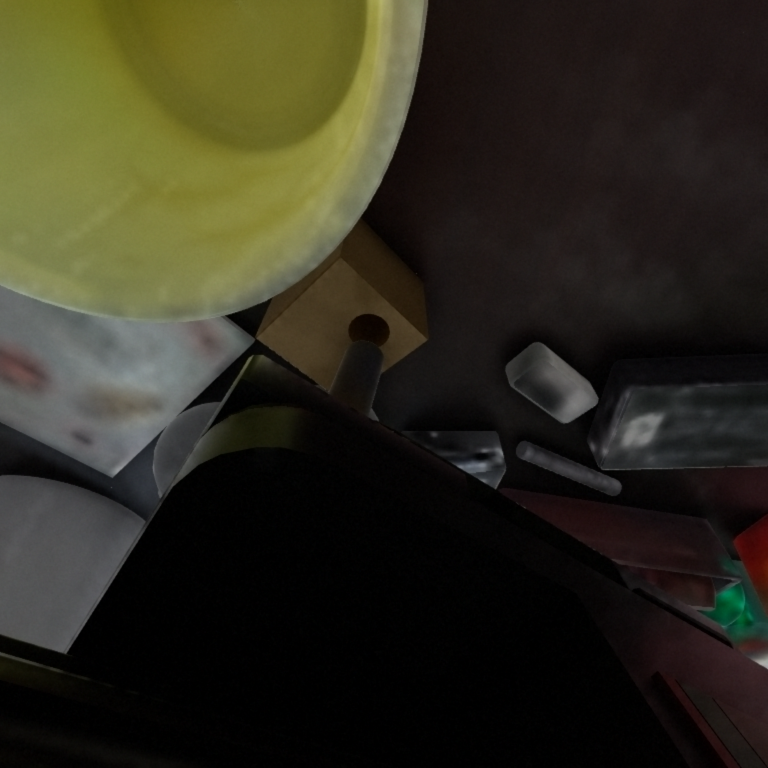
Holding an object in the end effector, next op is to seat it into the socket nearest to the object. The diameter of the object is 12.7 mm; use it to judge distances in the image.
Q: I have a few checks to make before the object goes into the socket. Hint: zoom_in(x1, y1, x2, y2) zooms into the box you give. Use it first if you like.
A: zoom_in(270, 280, 440, 450)
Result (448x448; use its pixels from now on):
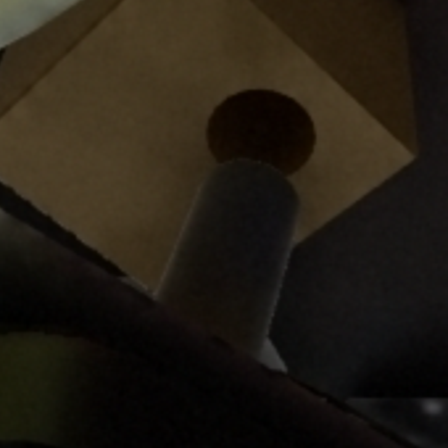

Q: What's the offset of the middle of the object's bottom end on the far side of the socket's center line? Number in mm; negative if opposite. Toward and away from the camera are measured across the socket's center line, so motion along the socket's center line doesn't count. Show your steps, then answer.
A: Leading end at [250, 201], socket at [261, 136]
Gap along the axis ≈ 7.6 mm
Pushed straight in, it lands at [253, 165]
Its miss has a component of 29.4 px away from the camera
Scale that way ≈ 6.53 px/mm
Offset = 29.4 / 6.53 = 4.5 mm
Answer: 4.5

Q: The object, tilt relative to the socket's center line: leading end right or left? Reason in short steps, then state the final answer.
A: Leading end at [250, 201]
20 mm back along its center line: [215, 304]
If it were straight, that would be at [240, 310]
The difference has a component of 25.3 px left
At about 9.16 px/mm, that's 25.3 / 9.16 = 2.8 mm
Its back end leans asin(2.8 / 20) = 8° that way, so its leading end points right
Answer: right

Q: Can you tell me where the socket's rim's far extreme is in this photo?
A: [256, 181]

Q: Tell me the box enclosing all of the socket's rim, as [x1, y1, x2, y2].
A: [206, 89, 315, 180]

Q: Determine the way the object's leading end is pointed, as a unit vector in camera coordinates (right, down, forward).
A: [0.16, -0.61, 0.77]

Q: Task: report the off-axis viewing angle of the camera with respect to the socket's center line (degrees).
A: 34°

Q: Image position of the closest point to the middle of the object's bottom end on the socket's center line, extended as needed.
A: [257, 171]
